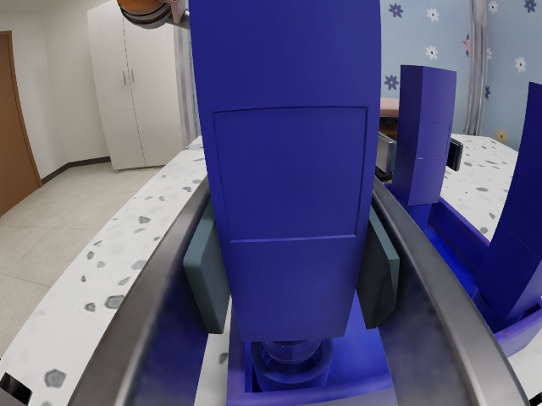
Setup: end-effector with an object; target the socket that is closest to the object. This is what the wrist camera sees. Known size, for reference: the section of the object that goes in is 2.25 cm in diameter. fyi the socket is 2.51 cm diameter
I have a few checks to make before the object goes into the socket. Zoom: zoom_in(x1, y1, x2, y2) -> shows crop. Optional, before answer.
zoom_in(160, 106, 460, 406)
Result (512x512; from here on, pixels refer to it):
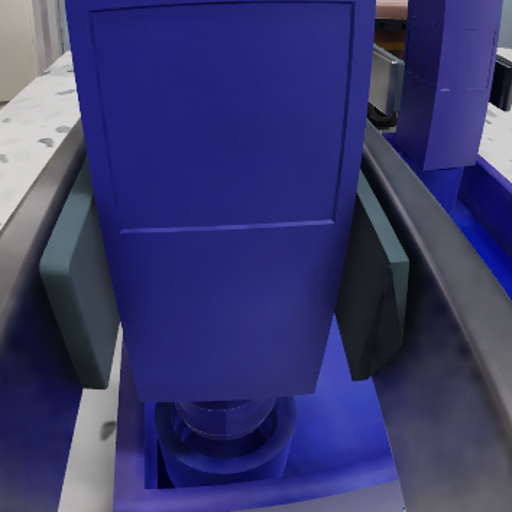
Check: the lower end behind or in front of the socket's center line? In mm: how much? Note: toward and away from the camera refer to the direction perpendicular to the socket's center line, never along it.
Behind, 1.8 mm
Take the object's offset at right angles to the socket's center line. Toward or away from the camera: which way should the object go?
Toward the camera
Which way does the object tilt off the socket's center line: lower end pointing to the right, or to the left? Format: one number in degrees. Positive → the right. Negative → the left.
-1
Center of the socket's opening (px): x=225, y=411
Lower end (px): x=223, y=403
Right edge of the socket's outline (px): x=280, y=408
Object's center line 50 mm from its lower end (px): x=222, y=235
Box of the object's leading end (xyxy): [179, 369, 268, 442]
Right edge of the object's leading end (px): x=268, y=402
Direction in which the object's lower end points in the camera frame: [0.05, 0.88, 0.48]
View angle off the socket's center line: 31 degrees
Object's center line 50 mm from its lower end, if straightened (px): x=219, y=234
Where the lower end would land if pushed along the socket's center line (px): x=223, y=404
